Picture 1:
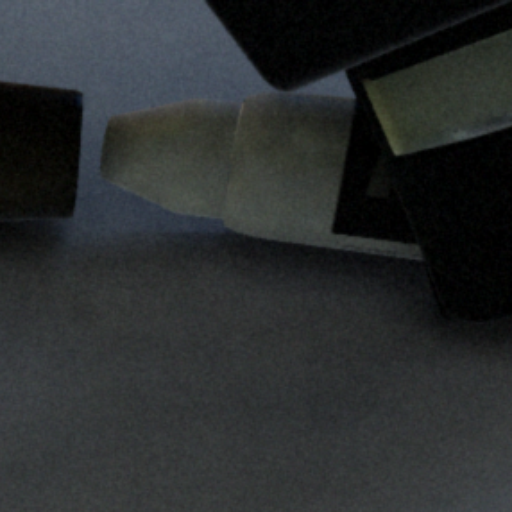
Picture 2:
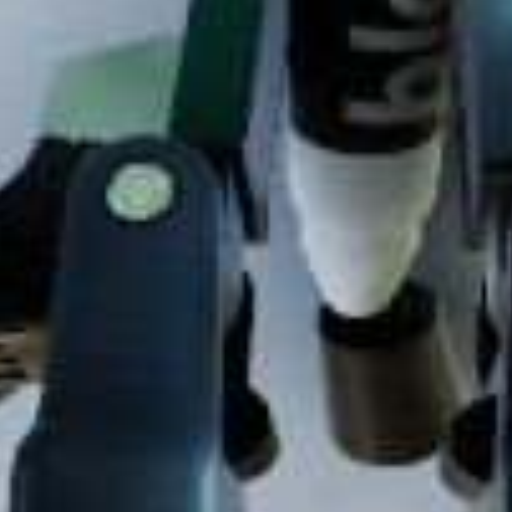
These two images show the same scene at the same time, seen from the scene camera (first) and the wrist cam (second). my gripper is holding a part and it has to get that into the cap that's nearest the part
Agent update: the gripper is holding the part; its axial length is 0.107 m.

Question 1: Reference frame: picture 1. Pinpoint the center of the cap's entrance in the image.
[78, 155]
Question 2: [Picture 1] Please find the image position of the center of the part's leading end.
[107, 147]
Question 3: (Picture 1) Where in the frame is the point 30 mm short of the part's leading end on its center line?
[353, 174]
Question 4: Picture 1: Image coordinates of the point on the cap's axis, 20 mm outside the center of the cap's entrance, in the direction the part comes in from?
[239, 161]
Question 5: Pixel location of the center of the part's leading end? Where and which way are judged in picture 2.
[358, 296]
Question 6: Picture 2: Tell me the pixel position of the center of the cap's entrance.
[376, 313]
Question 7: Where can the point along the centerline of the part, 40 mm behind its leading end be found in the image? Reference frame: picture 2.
[367, 28]
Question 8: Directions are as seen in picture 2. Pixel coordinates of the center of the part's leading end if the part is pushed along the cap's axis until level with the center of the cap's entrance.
[362, 316]
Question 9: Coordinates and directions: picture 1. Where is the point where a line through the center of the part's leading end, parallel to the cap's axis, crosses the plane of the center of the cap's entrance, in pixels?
[79, 146]
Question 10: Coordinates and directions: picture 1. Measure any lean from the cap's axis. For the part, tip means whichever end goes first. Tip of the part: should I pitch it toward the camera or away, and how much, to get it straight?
Toward, 9°
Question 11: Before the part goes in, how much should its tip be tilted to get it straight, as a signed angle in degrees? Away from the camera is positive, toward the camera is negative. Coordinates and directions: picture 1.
-9°
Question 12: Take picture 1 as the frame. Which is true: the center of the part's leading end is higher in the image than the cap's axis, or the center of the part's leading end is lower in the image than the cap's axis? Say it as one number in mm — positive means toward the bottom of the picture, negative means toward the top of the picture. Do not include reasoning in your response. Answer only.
-1.1
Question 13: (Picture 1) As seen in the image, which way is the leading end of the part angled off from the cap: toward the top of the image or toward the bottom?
top
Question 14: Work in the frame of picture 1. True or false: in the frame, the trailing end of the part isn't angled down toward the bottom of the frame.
False
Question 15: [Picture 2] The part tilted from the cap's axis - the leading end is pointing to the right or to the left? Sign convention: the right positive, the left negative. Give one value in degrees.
-9
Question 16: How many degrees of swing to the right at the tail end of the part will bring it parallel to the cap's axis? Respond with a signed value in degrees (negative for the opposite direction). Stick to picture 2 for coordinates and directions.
-9
